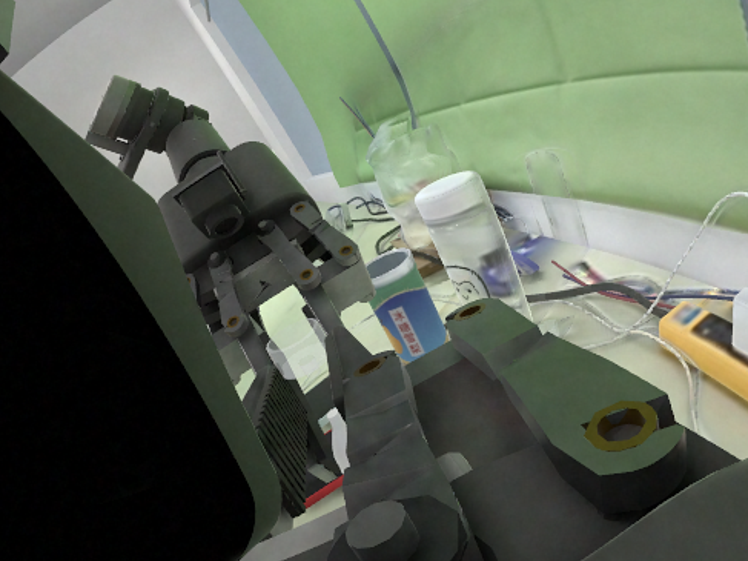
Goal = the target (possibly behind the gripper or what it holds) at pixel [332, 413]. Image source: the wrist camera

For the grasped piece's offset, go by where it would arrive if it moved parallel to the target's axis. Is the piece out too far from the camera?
Yes

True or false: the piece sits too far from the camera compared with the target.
True

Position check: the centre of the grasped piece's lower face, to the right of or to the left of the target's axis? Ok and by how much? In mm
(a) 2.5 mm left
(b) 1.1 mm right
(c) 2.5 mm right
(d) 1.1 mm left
c

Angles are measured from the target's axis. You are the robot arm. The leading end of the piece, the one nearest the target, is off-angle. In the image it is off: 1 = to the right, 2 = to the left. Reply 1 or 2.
2

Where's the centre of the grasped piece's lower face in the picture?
(314, 374)

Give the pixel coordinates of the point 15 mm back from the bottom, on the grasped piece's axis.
(293, 339)

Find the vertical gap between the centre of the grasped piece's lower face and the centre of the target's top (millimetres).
13.4 mm

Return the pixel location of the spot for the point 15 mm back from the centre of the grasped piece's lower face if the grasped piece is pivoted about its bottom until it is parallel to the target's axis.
(291, 340)

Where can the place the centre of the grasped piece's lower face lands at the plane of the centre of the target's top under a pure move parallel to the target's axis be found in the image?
(333, 401)
